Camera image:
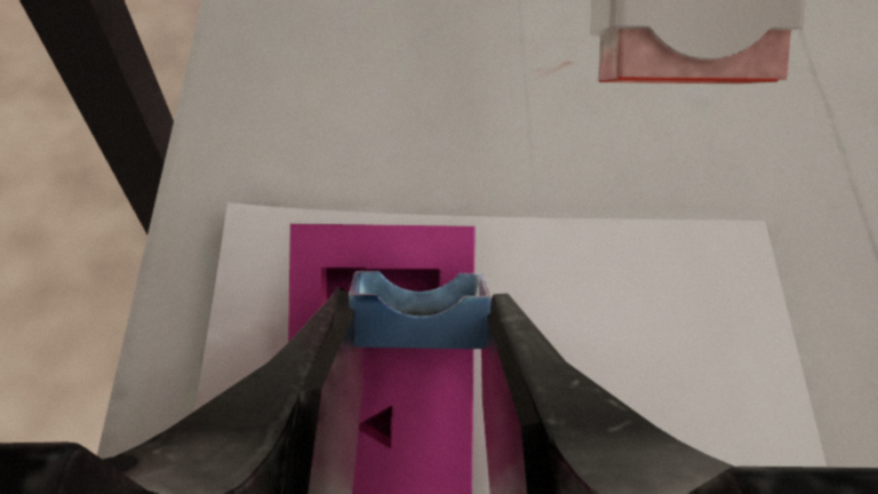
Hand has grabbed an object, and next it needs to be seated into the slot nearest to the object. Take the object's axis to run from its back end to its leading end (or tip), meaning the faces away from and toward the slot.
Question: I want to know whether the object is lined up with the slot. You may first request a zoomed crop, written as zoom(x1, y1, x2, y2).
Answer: zoom(200, 140, 510, 450)
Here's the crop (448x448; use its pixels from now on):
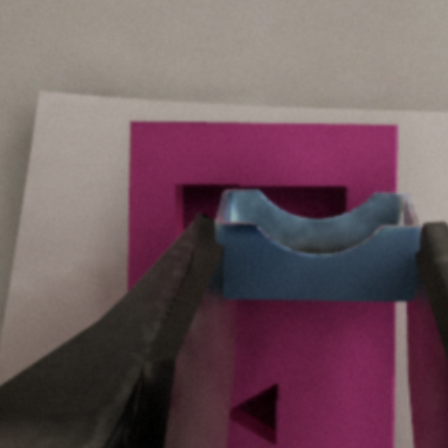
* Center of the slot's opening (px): (261, 221)
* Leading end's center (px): (315, 225)
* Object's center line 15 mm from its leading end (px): (317, 262)
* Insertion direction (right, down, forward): [-0.03, 0.02, 1.00]
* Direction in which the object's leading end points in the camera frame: [-0.04, -0.22, 0.97]
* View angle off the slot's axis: 4 degrees

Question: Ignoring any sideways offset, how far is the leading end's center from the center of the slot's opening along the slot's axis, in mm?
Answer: Hard to tell from nearly end-on: roughly 7 to 25 mm. A side view would settle it.
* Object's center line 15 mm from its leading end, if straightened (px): (315, 231)
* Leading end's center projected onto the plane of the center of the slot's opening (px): (315, 220)

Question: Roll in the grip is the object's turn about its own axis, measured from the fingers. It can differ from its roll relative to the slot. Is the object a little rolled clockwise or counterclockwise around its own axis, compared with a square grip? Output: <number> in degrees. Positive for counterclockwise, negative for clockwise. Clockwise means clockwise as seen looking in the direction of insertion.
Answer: -1

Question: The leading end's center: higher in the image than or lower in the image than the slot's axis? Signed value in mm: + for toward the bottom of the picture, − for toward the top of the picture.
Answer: -0.2

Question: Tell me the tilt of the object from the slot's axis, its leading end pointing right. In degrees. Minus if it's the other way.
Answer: -1

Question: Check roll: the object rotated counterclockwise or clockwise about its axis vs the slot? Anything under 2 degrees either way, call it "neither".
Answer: neither

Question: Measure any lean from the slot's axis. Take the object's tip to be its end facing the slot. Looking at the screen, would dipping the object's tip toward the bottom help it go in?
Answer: Yes

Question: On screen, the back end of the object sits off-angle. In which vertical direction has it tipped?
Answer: Down
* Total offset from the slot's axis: 7.8 mm
